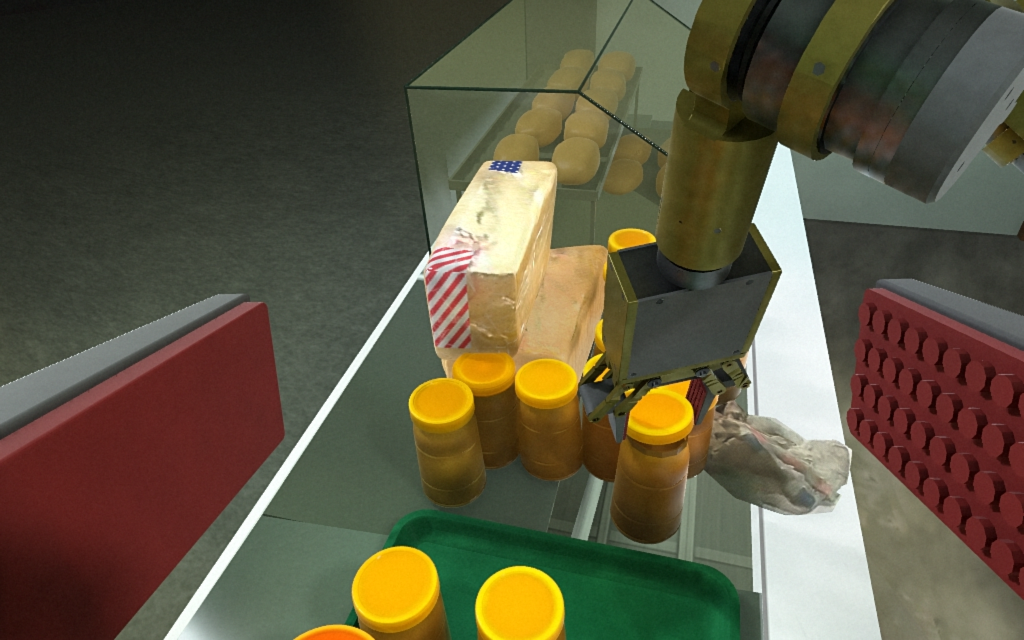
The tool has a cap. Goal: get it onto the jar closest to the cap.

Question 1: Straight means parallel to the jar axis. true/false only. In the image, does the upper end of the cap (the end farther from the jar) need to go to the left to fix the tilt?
false

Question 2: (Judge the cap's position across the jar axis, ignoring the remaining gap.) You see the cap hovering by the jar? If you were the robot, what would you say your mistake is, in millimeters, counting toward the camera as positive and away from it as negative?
+5.9 mm

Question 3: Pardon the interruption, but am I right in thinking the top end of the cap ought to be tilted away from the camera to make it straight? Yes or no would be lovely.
No

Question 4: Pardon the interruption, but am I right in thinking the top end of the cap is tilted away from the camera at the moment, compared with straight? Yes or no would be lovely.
Yes

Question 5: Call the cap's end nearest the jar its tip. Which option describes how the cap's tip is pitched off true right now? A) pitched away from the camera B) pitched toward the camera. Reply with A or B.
B

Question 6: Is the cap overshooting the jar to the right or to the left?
left

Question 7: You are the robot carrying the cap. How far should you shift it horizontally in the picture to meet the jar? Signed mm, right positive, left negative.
+1.5 mm

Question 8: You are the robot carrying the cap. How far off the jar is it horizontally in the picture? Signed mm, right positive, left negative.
-1.5 mm
